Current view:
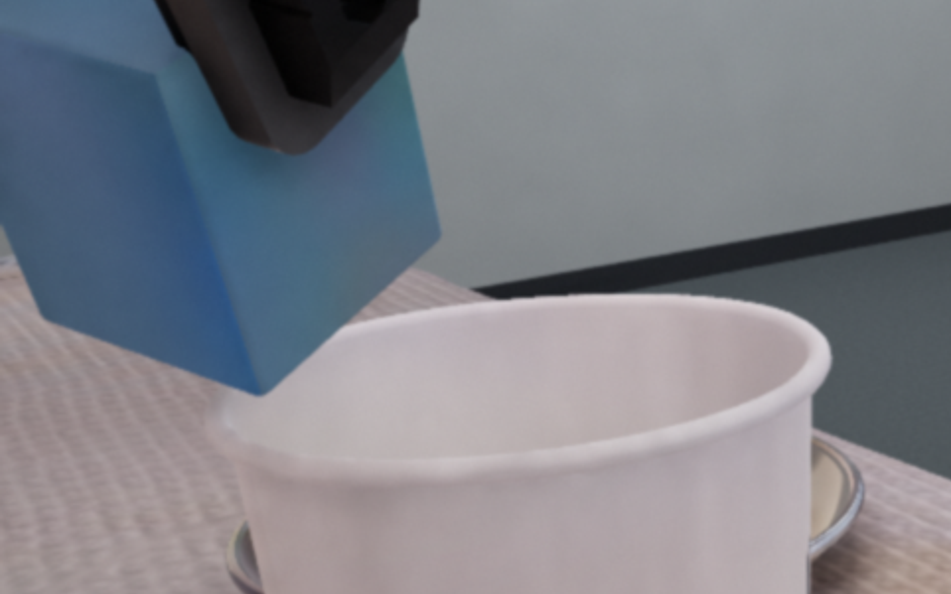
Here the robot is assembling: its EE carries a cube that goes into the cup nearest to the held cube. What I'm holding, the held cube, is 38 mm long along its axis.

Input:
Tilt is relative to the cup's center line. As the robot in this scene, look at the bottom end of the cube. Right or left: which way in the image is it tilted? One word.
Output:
right
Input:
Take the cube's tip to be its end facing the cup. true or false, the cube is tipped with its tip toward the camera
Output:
false
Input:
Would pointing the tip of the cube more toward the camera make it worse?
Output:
No
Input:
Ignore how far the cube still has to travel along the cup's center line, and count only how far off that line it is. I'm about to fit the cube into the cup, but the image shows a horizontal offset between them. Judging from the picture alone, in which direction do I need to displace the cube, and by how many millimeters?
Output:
Right, 28 mm.
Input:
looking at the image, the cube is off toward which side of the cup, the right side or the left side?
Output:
the left side
